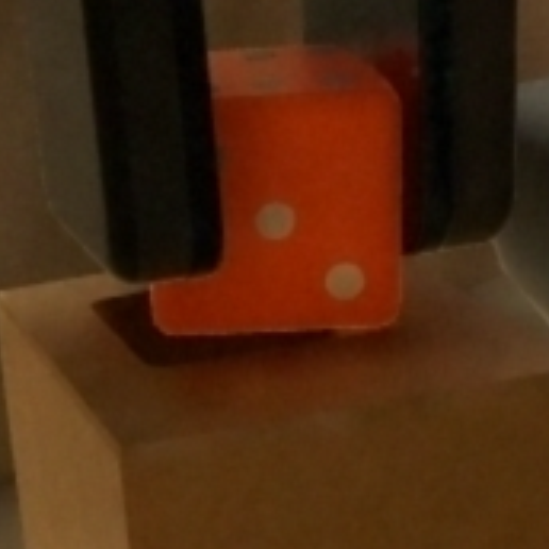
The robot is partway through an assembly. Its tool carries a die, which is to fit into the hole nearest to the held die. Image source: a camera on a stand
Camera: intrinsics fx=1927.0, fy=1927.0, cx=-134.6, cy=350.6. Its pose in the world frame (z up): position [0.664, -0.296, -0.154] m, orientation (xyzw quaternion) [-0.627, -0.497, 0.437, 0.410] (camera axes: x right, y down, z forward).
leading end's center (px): (268, 297)
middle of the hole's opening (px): (243, 311)
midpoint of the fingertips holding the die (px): (263, 227)
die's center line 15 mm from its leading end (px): (263, 74)
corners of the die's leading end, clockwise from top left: (149, 265), (371, 254), (403, 332), (154, 343)
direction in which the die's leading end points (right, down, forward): [0.09, 0.93, 0.35]
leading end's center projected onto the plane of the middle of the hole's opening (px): (269, 314)
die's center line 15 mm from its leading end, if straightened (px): (248, 72)
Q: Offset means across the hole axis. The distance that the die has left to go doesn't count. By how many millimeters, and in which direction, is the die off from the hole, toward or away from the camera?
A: 1.1 mm toward the camera
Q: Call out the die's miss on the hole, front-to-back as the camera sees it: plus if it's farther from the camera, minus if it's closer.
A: -1.1 mm
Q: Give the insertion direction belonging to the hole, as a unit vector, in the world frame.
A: [0.00, 0.00, -1.00]
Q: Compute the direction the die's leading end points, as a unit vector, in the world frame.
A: [-0.08, -0.04, -1.00]
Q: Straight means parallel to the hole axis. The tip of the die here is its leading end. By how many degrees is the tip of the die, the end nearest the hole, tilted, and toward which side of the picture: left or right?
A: 3° to the left
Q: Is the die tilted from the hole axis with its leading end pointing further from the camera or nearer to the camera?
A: further
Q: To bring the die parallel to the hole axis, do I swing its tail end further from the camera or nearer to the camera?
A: further
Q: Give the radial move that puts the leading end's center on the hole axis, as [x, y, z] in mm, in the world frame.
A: [-1.6, -1.3, 0.0]
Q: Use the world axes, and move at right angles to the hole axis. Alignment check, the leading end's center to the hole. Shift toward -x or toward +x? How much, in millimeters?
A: -x, 1.6 mm
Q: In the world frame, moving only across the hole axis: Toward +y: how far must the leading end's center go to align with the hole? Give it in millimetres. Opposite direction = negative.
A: -1.3
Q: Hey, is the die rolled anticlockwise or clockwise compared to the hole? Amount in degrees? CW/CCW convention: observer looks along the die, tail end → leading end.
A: clockwise, 14 deg
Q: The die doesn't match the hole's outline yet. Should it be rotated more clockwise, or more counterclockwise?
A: It should be rotated more counterclockwise.
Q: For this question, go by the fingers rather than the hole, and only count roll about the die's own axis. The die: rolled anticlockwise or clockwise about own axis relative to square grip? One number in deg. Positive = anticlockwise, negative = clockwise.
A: -13
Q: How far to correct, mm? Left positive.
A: 1.7 mm
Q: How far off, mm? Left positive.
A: -1.7 mm
